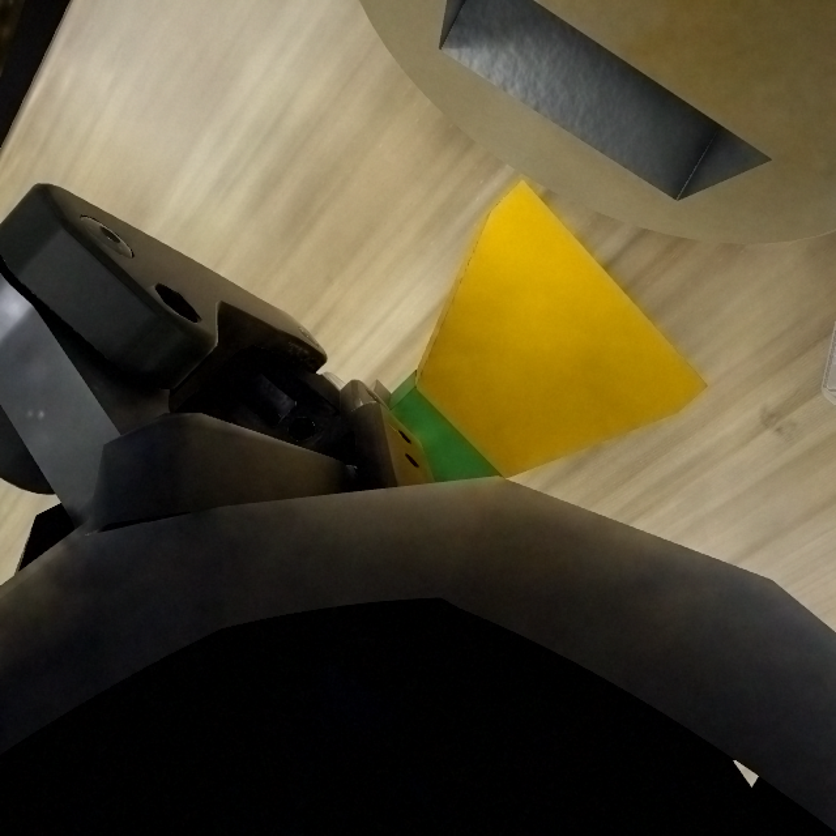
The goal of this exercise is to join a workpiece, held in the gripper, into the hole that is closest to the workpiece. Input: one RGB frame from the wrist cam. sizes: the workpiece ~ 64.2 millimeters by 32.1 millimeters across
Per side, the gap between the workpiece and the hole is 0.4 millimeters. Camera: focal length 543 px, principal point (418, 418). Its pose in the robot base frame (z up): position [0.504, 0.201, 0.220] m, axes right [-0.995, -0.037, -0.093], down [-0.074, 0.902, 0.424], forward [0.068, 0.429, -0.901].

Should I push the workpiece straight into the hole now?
Not yet. Tilt the workpiece's rear end 16° right, pivoting on its leading end. Move the workpiece 22.8 mm left and 28.5 mm towards the camera. Then guide it straight in.
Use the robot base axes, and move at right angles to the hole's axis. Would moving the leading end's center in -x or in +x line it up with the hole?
+x
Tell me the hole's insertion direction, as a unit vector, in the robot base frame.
[-0.43, -0.85, -0.30]
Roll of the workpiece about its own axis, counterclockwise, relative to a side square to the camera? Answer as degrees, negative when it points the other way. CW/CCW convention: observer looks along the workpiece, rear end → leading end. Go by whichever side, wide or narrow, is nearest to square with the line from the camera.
-12
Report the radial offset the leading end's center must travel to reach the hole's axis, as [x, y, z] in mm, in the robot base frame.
[22.3, -18.8, 21.9]
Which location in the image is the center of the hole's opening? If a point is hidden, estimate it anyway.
(587, 98)
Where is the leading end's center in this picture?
(597, 287)
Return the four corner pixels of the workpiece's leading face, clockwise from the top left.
(522, 178), (709, 386), (652, 368), (501, 203)
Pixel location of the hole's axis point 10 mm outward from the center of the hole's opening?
(561, 144)
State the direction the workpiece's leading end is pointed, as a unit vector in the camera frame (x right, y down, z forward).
[0.71, -0.69, -0.16]
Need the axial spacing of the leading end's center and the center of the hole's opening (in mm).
24.6 mm
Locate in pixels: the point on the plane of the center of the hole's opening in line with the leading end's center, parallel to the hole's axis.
(649, 198)
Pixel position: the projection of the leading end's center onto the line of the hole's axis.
(524, 211)
